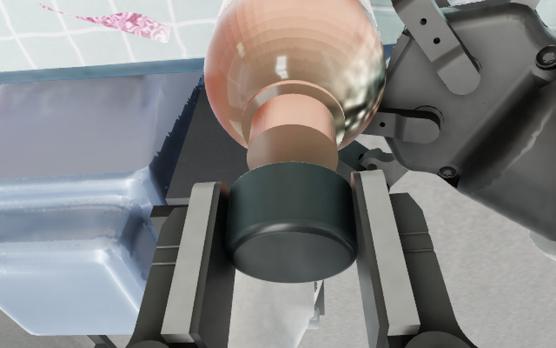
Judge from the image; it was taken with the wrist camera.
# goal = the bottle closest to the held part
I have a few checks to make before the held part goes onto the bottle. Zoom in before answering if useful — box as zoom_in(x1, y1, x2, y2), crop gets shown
zoom_in(180, 60, 440, 320)
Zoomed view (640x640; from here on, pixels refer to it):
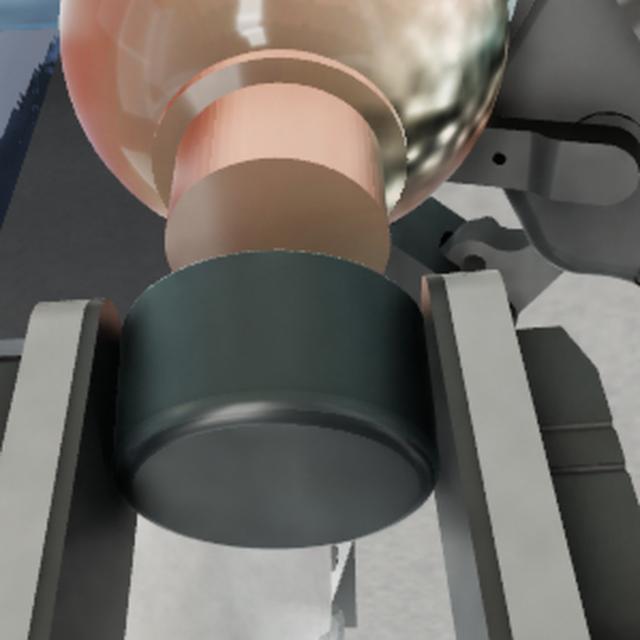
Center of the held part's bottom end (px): (273, 342)
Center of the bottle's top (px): (277, 248)
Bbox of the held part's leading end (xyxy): [122, 247, 426, 416]
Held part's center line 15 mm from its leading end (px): (275, 478)
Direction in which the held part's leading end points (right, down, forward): [0.01, -0.80, 0.60]
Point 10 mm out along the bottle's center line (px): (275, 313)
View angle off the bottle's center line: 42°
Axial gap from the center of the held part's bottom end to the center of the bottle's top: 13.8 mm
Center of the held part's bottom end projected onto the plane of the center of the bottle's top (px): (276, 251)
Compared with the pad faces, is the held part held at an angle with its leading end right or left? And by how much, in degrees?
Right, 1°
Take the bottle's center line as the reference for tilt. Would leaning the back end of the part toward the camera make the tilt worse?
No
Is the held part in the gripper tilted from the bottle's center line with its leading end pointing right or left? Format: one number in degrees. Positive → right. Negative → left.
-2
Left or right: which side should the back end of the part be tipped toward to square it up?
Left
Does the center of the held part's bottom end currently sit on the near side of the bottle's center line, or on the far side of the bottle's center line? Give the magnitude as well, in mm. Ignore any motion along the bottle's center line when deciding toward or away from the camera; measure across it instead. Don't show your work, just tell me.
Far side, 0.4 mm
